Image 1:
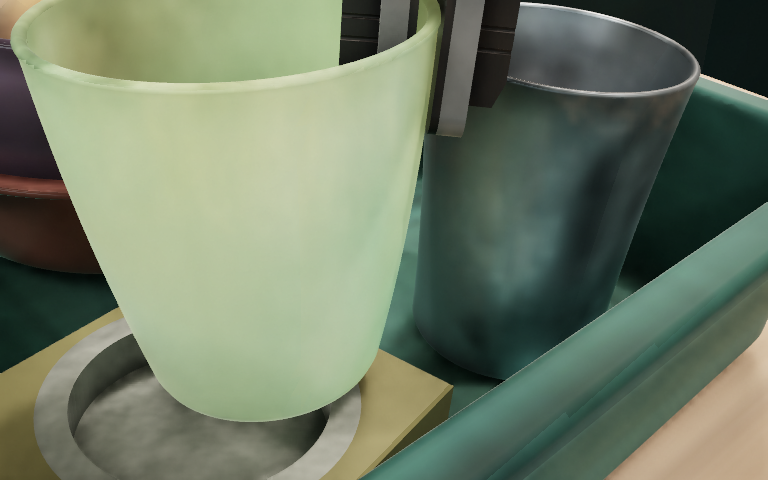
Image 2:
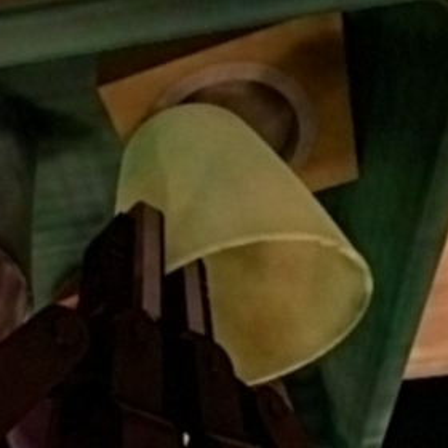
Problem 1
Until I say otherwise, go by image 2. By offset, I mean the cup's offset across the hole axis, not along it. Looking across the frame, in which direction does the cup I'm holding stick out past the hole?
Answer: To the left.
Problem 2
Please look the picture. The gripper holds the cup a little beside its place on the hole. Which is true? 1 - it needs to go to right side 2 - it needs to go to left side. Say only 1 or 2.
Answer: 1
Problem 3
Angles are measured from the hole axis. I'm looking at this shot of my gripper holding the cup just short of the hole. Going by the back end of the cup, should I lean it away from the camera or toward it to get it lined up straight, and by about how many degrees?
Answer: Toward the camera, 4.7°
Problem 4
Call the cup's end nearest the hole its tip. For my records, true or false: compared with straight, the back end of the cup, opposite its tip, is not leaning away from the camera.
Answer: False
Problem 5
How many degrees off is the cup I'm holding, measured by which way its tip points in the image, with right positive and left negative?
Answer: -4.1°
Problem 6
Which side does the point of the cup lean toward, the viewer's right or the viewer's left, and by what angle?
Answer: The viewer's left, 4.1°
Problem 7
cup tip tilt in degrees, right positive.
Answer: -4.1
